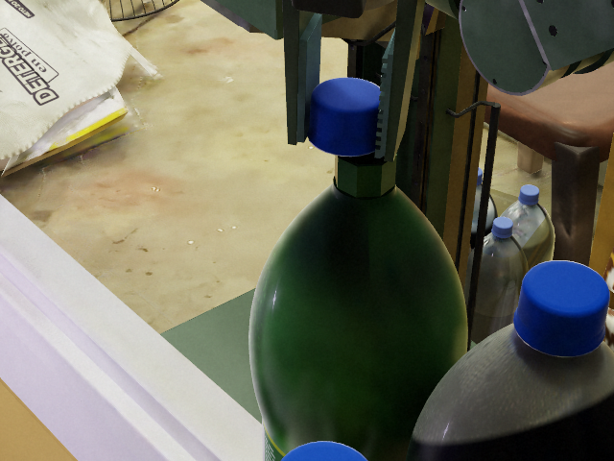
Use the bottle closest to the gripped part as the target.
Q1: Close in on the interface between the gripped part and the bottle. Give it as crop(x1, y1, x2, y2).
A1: crop(250, 60, 430, 240)
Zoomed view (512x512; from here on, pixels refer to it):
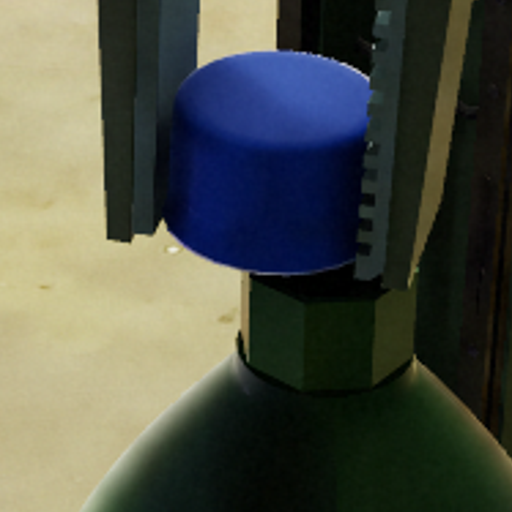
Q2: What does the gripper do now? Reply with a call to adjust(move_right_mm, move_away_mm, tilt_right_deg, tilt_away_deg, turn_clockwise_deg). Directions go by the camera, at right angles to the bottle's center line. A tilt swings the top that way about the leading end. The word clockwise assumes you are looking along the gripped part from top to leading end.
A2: adjust(7.9, -1.0, -1, -1, 0)
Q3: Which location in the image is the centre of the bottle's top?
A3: [329, 254]
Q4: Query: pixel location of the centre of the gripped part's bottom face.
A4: [274, 213]
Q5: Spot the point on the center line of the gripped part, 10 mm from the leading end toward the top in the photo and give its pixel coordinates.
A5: [278, 151]
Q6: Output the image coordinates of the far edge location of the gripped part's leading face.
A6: [277, 154]
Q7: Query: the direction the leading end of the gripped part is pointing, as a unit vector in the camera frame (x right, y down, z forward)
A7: [-0.03, 0.80, 0.60]
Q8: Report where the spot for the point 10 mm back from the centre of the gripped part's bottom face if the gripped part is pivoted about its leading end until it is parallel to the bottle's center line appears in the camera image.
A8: [276, 152]
